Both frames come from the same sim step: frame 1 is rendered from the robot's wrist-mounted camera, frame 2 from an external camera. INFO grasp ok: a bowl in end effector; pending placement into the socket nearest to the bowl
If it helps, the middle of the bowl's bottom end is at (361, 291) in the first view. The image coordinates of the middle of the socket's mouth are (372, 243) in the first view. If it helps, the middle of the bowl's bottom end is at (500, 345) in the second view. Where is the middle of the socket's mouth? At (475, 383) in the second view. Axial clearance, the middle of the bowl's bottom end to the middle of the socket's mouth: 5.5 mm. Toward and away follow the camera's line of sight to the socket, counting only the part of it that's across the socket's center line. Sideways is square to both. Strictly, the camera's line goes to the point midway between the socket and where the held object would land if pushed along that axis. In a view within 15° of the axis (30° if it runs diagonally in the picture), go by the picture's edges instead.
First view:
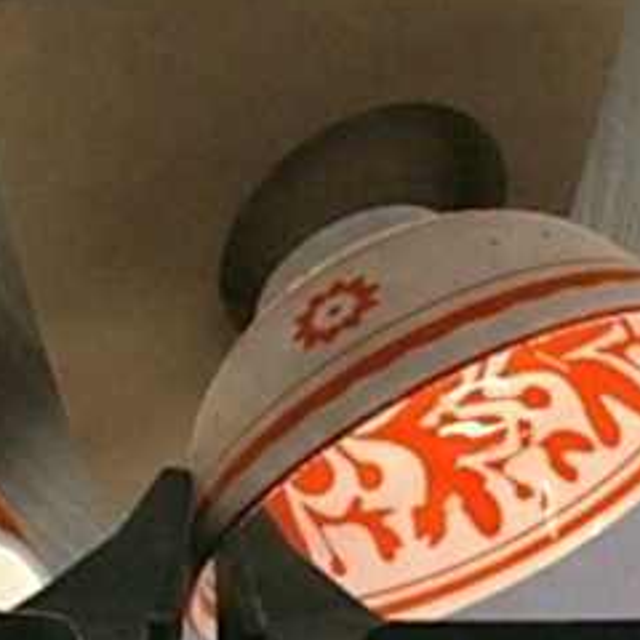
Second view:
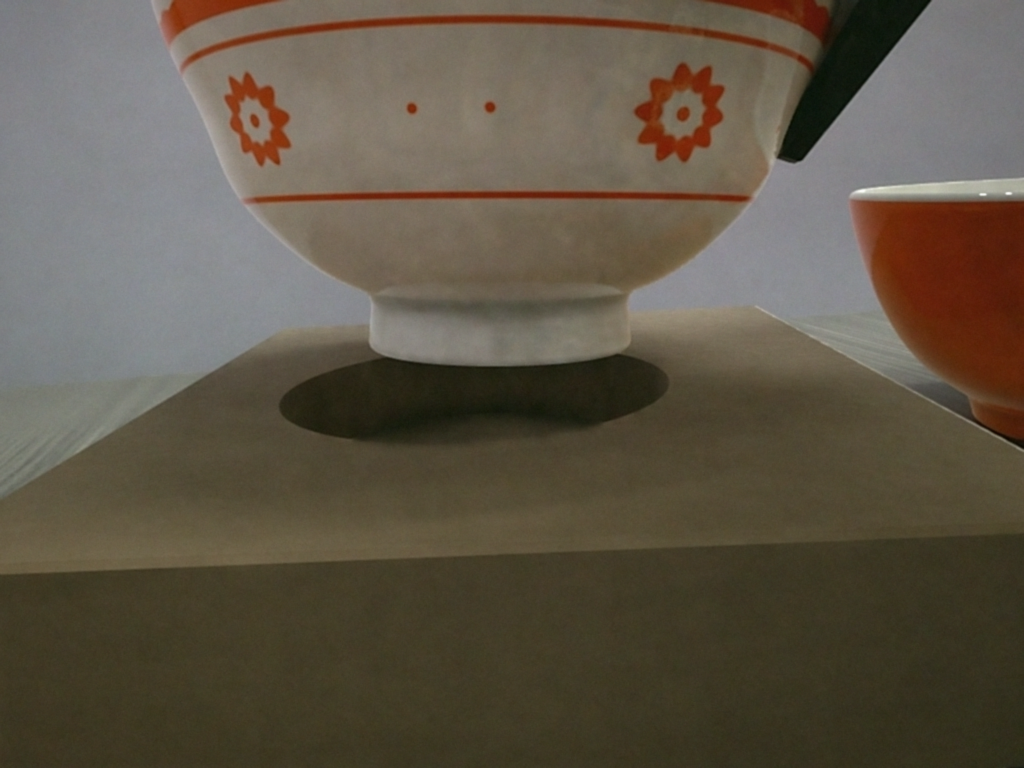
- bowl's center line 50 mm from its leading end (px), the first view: (463, 479)
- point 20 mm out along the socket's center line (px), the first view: (416, 304)
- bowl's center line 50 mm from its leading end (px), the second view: (498, 76)
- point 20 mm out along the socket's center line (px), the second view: (468, 277)
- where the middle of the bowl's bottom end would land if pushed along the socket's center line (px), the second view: (501, 372)
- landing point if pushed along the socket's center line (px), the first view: (350, 275)
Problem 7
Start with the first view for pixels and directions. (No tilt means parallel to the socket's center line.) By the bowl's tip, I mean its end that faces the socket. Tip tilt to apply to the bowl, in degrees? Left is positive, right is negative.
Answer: +4°
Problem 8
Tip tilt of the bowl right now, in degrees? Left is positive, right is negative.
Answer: -4°
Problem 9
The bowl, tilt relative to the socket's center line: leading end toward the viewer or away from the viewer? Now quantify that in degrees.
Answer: toward, 1°
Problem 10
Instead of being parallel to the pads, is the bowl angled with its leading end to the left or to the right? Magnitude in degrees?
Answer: left, 19°
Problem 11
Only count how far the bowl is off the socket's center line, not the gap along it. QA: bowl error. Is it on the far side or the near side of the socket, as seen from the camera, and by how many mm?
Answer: Far side, 4.7 mm
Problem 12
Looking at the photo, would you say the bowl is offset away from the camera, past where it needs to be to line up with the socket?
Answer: Yes
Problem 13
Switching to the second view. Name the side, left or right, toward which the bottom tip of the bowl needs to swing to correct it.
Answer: right
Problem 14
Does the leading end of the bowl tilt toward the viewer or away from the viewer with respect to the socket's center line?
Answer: toward
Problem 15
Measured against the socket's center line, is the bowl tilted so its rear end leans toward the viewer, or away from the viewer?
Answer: away
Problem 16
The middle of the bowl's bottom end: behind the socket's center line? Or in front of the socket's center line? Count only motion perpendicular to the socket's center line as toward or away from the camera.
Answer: behind
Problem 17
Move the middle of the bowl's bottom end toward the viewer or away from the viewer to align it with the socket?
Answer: toward
